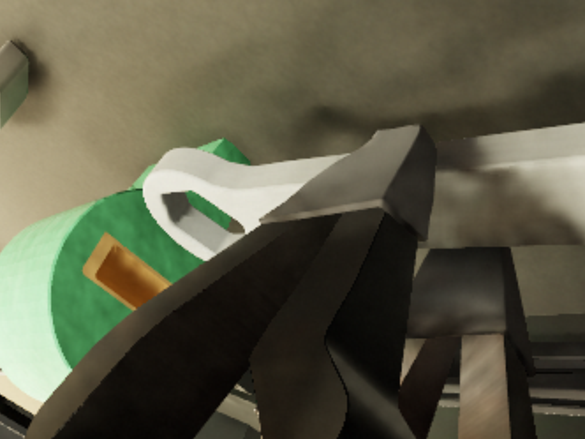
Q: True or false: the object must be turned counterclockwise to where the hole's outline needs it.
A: True
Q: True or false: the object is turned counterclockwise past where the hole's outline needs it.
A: False
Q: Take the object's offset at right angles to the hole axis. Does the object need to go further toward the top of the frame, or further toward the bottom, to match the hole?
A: Further toward the bottom
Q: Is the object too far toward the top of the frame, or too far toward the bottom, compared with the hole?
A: Too far toward the top
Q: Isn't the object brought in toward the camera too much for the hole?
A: Yes
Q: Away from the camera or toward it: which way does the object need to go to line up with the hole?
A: away
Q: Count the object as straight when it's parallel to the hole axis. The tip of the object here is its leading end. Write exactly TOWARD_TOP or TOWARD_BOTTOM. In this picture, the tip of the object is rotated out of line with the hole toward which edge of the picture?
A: TOWARD_TOP
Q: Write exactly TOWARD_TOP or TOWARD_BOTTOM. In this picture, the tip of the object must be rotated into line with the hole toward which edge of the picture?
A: TOWARD_BOTTOM
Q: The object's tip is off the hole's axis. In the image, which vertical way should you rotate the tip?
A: Down
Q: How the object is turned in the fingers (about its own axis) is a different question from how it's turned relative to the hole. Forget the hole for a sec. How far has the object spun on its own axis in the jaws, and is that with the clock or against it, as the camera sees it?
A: 5 degrees with the clock
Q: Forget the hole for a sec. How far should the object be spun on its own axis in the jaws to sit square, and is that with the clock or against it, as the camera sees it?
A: 5 degrees against the clock
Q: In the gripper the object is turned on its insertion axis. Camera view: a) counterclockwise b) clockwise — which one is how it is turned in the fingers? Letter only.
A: b
